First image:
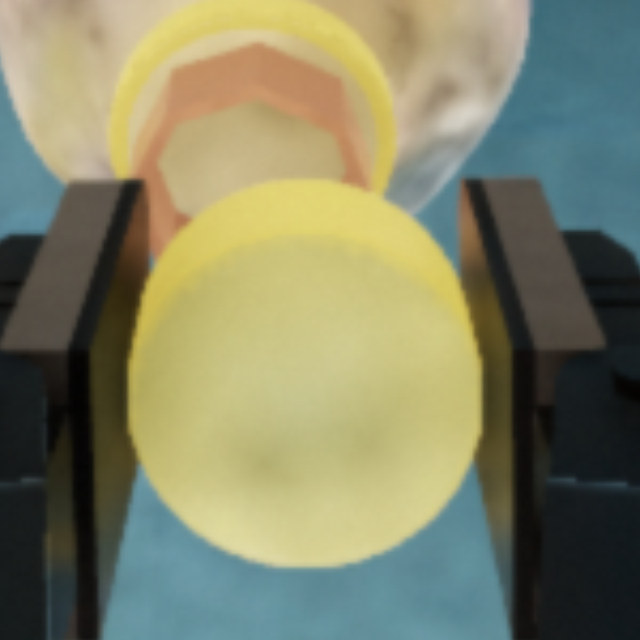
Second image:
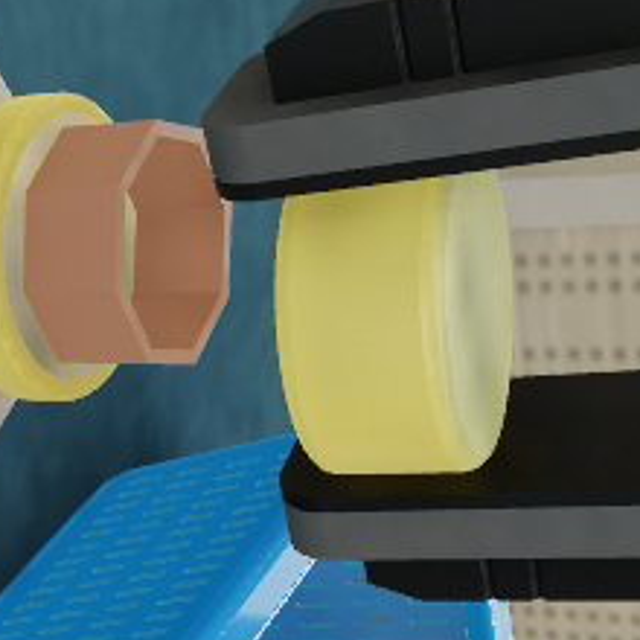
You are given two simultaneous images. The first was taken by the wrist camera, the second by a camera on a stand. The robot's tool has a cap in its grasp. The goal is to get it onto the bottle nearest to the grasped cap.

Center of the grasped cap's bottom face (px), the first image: [302, 331]
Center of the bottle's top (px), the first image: [250, 198]
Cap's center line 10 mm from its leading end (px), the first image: [304, 385]
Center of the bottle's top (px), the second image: [175, 244]
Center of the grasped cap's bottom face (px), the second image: [320, 310]
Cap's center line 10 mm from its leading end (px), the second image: [436, 302]
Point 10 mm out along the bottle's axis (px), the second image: [274, 241]
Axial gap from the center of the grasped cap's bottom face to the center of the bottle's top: 15 mm
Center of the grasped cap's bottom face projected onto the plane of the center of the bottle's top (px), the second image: [165, 311]
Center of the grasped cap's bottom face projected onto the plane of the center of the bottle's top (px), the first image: [301, 238]
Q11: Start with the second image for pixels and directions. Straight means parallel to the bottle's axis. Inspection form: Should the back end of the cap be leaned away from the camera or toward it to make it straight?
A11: The back end should be leaned 8° toward the camera.
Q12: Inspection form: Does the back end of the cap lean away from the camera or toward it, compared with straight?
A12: The back end leans 8° away from the camera.
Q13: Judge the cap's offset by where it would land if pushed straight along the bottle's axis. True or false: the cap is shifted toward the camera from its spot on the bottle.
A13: True
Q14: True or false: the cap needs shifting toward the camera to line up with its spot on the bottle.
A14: False
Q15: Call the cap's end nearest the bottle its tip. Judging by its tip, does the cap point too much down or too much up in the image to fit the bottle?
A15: down
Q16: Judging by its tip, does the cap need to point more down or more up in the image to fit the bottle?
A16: up
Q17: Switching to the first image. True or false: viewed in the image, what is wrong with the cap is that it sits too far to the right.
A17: True
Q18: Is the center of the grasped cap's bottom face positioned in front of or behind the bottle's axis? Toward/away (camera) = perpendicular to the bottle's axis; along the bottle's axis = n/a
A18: Behind
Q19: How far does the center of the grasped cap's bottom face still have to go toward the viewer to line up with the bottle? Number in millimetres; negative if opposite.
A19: 4
